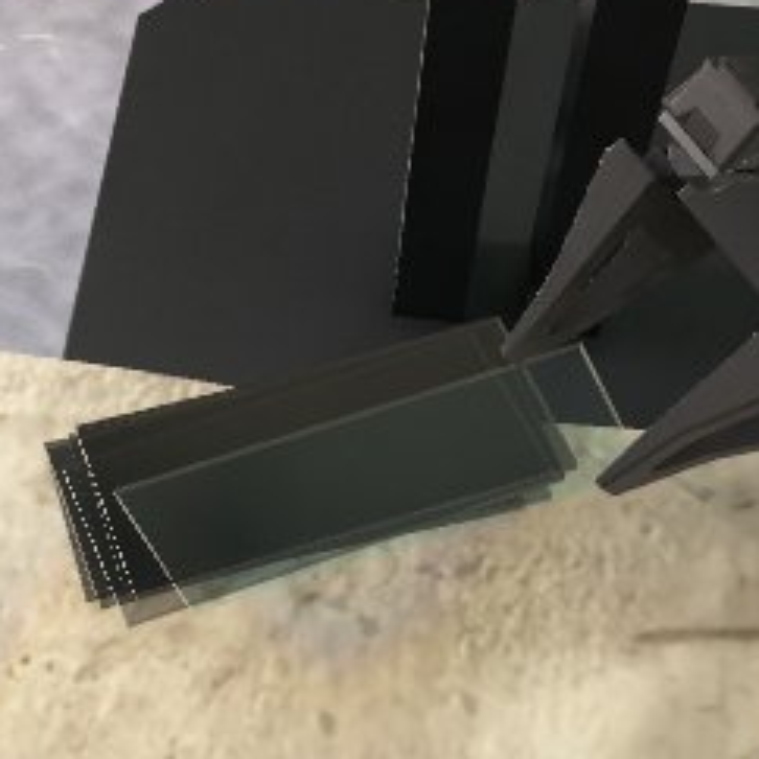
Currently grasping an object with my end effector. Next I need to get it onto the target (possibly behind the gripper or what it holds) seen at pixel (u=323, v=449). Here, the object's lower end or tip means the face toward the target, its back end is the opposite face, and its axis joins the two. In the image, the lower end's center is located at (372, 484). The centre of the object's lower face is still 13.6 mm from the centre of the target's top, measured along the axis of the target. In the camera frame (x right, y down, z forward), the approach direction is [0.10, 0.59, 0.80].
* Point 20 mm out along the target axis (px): (326, 416)
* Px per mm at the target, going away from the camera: 2.5
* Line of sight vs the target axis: 32 degrees
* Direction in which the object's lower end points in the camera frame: [0.19, 0.52, 0.83]
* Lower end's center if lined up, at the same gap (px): (325, 427)
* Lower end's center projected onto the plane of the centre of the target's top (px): (369, 505)
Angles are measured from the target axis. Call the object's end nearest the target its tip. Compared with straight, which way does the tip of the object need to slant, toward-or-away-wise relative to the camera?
Toward the camera
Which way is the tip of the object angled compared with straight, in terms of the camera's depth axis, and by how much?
Away from the camera, 5°
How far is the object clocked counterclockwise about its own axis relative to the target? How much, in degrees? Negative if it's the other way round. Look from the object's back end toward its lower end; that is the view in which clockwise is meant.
-2
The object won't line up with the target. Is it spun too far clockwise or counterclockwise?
It's spun 2° too far clockwise.
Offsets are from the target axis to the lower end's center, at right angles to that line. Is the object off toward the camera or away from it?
toward
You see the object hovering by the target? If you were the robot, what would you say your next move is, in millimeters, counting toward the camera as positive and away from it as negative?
-19.9 mm
